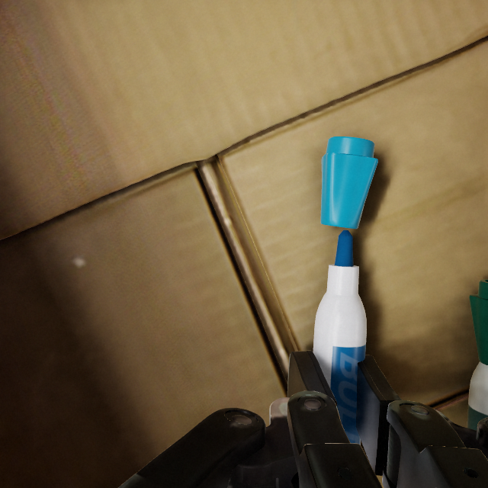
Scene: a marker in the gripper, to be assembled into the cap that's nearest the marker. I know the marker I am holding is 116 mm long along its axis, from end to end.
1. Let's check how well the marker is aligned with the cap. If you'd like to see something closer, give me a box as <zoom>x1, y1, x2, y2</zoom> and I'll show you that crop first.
<zoom>280, 200, 390, 310</zoom>
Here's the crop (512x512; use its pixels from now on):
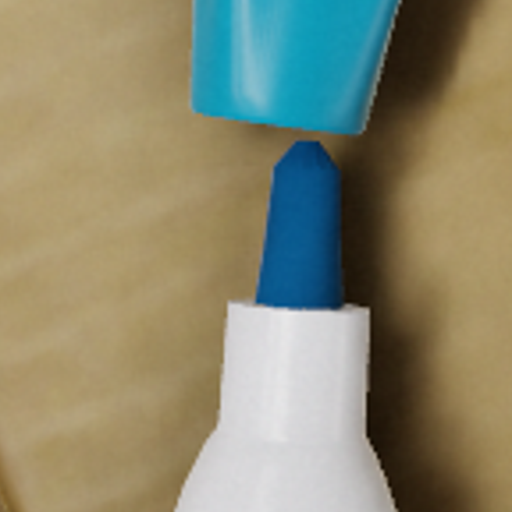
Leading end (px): (307, 140)
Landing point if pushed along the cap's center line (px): (309, 128)
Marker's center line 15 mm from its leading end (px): (296, 346)
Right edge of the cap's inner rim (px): (354, 134)
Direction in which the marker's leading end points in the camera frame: [0.05, -1.00, -0.05]
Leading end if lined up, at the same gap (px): (274, 136)
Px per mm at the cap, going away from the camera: 0.2
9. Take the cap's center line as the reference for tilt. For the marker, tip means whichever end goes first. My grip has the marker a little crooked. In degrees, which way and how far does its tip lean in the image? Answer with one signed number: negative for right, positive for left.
5°
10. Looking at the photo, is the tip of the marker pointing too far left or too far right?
It's pointing too far left.
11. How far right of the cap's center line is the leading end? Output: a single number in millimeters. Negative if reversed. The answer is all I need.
2.4
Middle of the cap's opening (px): (276, 123)
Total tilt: 5 degrees
